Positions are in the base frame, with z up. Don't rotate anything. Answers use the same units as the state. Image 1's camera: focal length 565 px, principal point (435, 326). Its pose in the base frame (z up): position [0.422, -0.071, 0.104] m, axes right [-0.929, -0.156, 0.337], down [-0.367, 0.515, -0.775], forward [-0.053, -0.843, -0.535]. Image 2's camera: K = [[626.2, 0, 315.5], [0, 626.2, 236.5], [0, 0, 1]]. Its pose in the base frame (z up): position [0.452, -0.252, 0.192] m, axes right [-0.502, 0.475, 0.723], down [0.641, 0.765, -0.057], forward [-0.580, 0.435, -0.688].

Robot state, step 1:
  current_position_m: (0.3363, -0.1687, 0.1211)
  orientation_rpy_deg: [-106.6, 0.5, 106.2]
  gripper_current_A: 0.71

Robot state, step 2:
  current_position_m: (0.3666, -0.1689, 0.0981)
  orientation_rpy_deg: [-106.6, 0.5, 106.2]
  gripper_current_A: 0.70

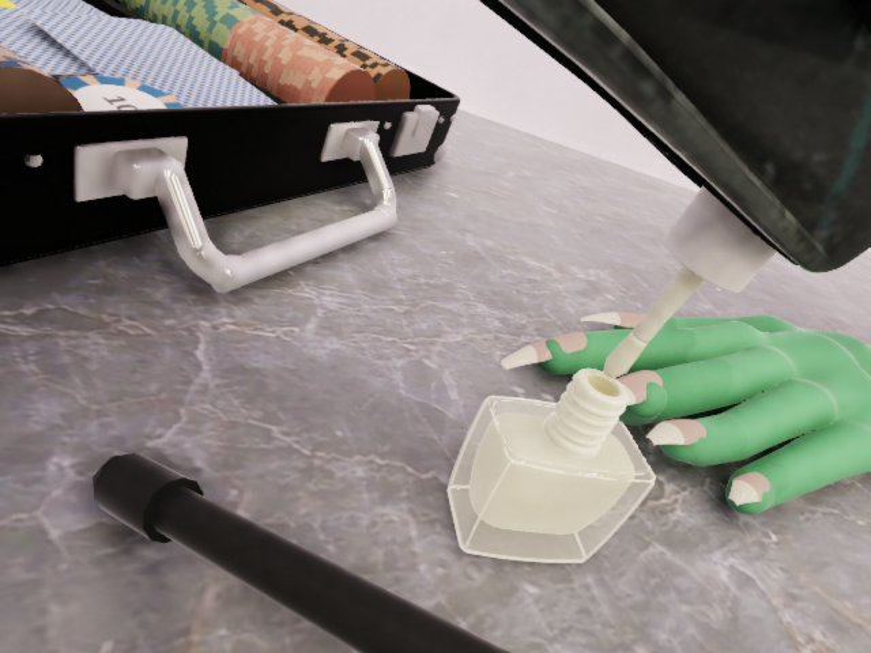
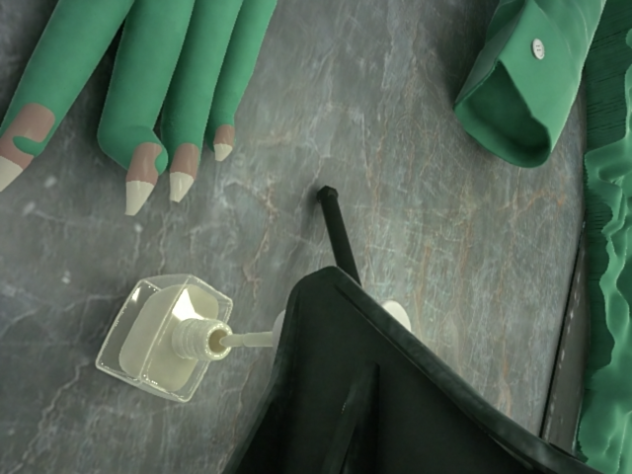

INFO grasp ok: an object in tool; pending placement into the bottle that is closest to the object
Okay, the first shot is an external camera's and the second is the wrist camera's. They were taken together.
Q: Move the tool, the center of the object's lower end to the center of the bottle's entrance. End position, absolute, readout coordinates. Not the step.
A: (0.3664, -0.1684, 0.0958)

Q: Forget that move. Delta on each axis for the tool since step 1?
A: (0.0303, -0.0002, -0.0230)

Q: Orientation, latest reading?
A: [-106.6, 0.5, 106.2]
